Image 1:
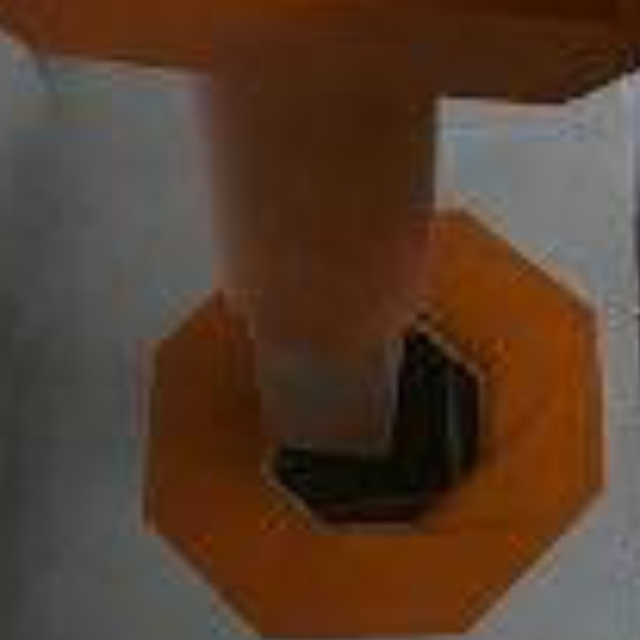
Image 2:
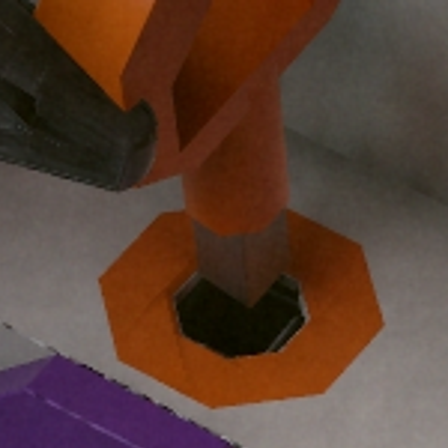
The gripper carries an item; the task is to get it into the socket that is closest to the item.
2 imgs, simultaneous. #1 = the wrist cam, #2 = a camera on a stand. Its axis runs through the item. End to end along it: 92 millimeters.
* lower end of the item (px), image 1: [336, 415]
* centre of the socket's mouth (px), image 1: [368, 420]
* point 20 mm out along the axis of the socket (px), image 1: [277, 315]
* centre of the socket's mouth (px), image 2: [241, 302]
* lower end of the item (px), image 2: [246, 278]
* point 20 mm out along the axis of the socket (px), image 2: [244, 184]
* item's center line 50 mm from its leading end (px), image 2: [221, 66]
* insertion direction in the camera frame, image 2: [-0.04, 0.66, 0.75]
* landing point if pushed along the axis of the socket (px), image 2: [246, 292]
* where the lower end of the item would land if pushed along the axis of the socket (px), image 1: [346, 426]

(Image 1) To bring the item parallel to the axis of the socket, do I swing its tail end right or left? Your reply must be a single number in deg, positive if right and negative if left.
-15

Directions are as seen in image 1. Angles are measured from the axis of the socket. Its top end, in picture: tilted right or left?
right

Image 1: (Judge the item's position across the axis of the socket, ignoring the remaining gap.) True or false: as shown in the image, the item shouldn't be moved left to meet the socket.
True

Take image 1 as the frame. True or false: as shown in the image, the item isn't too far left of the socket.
False

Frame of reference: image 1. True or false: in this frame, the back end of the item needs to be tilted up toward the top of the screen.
False

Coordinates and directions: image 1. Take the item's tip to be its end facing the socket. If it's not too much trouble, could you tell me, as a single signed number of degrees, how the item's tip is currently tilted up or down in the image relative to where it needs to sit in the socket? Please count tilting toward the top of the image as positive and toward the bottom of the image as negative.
-5°

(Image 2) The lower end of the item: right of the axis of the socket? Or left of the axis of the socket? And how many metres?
right, 0.001 m
